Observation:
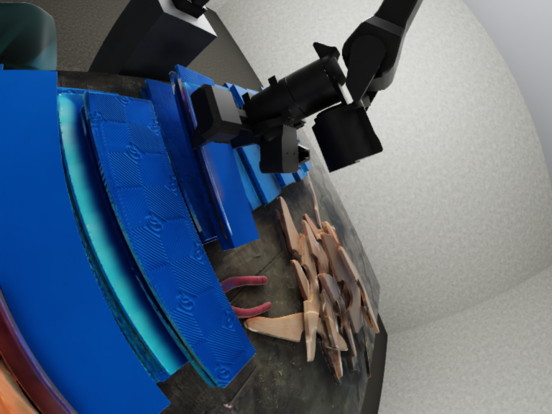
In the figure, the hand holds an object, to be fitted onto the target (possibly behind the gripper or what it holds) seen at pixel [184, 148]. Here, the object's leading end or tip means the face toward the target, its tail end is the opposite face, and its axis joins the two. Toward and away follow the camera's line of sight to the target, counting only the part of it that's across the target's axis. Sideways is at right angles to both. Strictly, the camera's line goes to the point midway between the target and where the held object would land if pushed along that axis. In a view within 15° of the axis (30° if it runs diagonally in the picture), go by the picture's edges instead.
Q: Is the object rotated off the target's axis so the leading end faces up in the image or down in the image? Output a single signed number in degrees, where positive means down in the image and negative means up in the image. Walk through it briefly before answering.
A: Leading end at (204, 154)
20 mm back along its center line: (213, 148)
If it were straight, that would be at (213, 147)
The difference has a component of 1.4 px down in the image
At about 0.68 px/mm, that's 1.4 / 0.68 = 2.1 mm
Its tail end leans asin(2.1 / 20) = 6° that way, so its leading end points up in the image
Answer: -6

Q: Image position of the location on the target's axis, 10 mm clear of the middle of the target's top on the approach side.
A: (188, 144)

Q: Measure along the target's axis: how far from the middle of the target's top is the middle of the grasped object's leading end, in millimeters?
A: 24.9 mm
